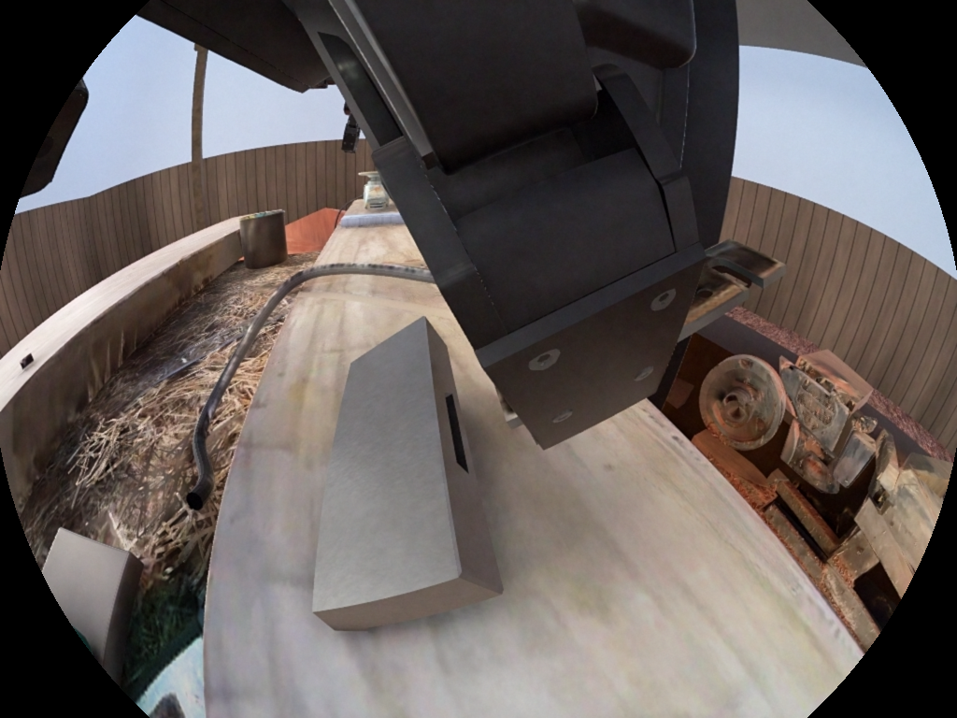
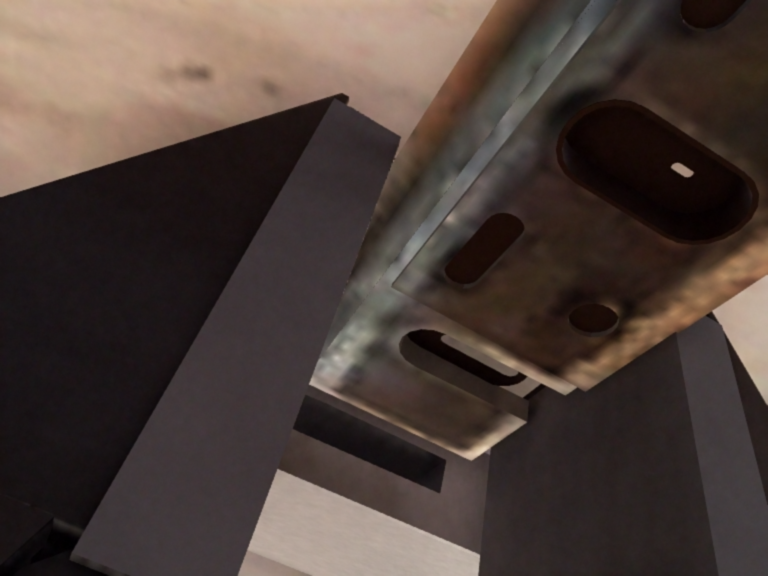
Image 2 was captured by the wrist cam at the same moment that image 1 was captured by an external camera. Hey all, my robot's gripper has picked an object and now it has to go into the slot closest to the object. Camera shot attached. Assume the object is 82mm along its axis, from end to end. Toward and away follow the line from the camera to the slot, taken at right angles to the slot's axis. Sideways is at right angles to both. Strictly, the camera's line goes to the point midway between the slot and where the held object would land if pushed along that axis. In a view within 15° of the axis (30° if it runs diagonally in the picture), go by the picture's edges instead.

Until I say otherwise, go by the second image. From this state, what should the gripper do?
Swing the object's rear end 3° closer to the camera, pivoting on its leading end. Move the object 2.8 mm farther from the camera. Then push it straight in.
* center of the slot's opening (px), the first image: (454, 423)
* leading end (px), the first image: (496, 387)
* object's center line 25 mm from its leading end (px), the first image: (591, 338)
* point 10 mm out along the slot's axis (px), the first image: (490, 403)
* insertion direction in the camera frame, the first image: [-0.86, 0.50, 0.12]
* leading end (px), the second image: (376, 404)
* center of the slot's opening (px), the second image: (350, 433)
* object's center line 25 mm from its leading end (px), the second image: (501, 279)
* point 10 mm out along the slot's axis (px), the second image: (381, 403)
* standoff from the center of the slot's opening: 13.1 mm
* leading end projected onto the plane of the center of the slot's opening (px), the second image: (335, 445)
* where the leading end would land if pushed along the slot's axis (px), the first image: (448, 413)
